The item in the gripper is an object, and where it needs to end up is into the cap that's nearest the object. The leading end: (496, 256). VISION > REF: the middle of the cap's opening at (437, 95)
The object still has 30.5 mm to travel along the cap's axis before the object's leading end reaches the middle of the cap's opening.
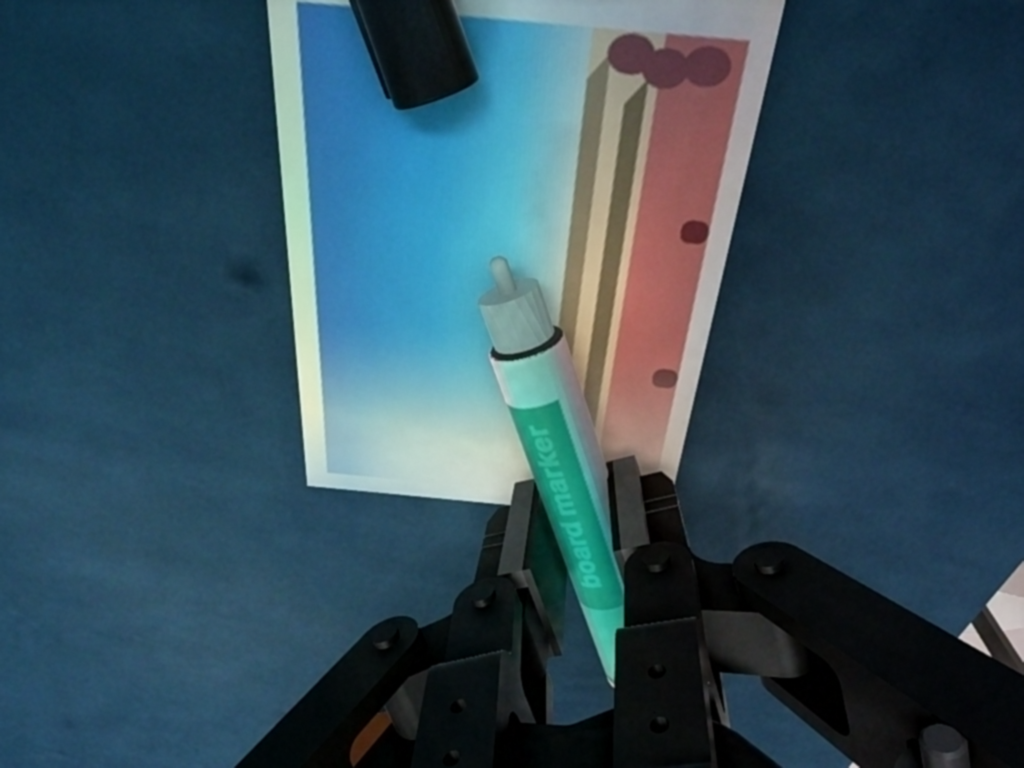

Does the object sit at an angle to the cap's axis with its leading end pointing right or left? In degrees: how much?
0°

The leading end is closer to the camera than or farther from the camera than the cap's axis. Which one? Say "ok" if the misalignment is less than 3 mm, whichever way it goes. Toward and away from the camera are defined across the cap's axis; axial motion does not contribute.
closer

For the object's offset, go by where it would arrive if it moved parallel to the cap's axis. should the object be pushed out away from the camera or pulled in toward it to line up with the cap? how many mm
pushed out away from the camera, 6.4 mm

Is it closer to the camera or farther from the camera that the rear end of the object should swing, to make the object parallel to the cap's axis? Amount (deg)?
farther, 4°

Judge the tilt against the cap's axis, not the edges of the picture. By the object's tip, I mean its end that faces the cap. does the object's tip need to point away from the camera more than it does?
no
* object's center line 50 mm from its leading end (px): (568, 466)
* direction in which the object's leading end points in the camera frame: [-0.31, -0.86, -0.41]
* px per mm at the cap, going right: 5.5
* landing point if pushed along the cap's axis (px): (441, 98)
